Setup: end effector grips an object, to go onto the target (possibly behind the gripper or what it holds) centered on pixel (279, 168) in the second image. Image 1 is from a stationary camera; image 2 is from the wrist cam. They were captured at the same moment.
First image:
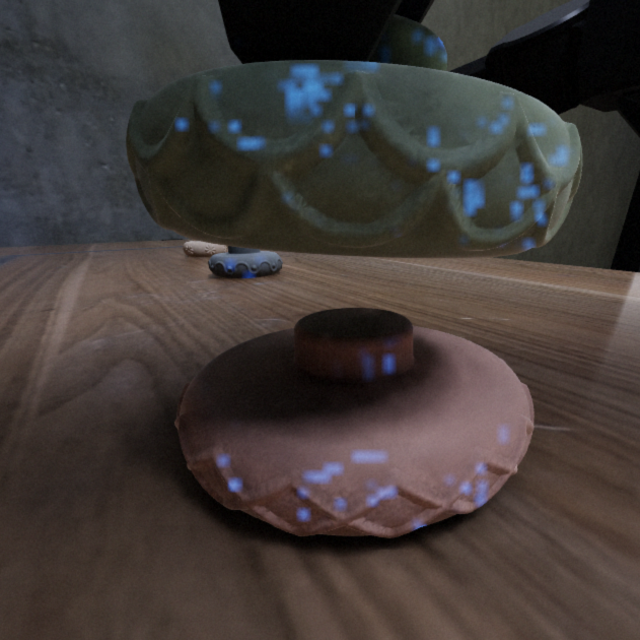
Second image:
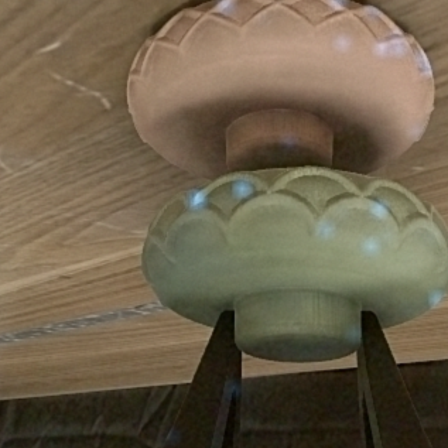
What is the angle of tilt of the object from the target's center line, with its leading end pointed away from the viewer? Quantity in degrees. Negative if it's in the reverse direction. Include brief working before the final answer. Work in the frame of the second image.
If it were straight, the object would be seen about 69° from end-on
It's seen about 66° from end-on
Its back end leans 69 - 66 = 3° toward the viewer, so its leading end points away from the viewer
Answer: +3
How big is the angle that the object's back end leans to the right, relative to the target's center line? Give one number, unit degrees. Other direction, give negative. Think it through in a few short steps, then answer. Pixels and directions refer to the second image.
Leading end at (296, 230)
20 mm back along its center line: (297, 318)
If it were straight, that would be at (297, 319)
The difference has a component of 0.1 px to the left
At about 4.76 px/mm, that's 0.1 / 4.76 = 0.0 mm
Its back end leans asin(0.0 / 20) = 0° that way
Answer: 0
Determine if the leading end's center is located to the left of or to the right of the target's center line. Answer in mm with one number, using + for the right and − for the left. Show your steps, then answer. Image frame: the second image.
Leading end at (296, 230), target at (279, 168)
Gap along the axis ≈ 16.1 mm
Pushed straight on, it lands at (295, 167)
Its miss has a component of 16.3 px to the right
Scale that way ≈ 4.14 px/mm
Offset = 16.3 / 4.14 = 3.9 mm
Answer: +3.9
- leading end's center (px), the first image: (354, 240)
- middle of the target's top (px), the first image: (353, 320)
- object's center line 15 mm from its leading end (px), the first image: (358, 141)
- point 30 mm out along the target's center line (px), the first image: (350, 153)
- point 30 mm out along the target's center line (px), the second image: (278, 291)
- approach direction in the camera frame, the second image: [0.02, -0.87, 0.50]
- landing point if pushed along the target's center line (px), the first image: (355, 325)
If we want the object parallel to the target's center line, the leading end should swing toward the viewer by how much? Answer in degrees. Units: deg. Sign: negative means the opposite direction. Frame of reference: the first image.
0
